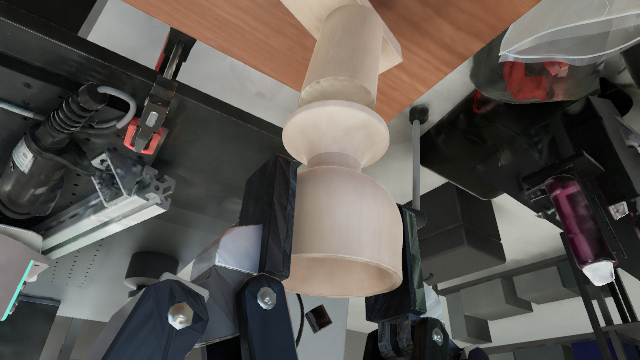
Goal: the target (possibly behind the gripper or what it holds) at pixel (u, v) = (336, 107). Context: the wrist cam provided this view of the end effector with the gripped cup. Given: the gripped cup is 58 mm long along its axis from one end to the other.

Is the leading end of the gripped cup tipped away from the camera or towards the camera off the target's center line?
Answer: Towards

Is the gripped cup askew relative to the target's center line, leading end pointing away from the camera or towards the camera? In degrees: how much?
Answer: 3.1° towards

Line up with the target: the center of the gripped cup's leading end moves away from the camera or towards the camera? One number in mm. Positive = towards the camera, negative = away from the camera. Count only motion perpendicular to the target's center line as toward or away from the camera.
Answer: 2.2

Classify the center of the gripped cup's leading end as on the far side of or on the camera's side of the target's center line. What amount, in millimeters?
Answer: 2.2 mm to the far side

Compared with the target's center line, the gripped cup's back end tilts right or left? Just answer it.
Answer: Left
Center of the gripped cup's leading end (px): (335, 134)
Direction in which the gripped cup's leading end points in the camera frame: [0.06, -0.86, 0.50]
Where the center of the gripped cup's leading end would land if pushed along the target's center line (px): (335, 111)
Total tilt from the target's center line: 3.8°
